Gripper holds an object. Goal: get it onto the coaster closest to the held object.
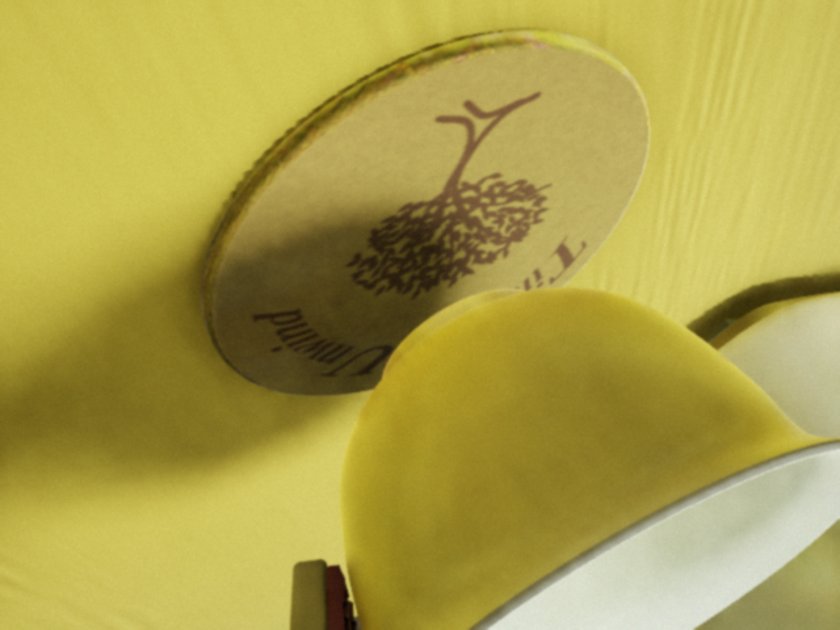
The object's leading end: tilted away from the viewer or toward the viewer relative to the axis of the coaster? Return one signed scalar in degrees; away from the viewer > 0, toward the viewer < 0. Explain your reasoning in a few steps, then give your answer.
If it were straight, the object would be seen about 64° from end-on
It's seen about 62° from end-on
Its tail end leans 64 - 62 = 2° toward the viewer, so its leading end points away from the viewer
Answer: 2
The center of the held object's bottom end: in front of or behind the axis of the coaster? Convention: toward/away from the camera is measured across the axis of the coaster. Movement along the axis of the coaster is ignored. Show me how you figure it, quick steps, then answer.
Leading end at (462, 349), coaster at (442, 247)
Gap along the axis ≈ 24.4 mm
Pushed straight on, it lands at (405, 254)
Its miss has a component of 13.6 px toward the viewer
Scale that way ≈ 2.71 px/mm
Offset = 13.6 / 2.71 = 5.0 mm
Answer: In front
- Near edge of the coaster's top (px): (358, 103)
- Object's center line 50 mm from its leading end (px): (609, 588)
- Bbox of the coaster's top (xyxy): [207, 44, 652, 397]
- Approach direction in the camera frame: [-0.44, -0.75, 0.49]
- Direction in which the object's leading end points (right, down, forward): [-0.44, -0.74, 0.51]
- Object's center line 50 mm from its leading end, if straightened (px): (608, 590)
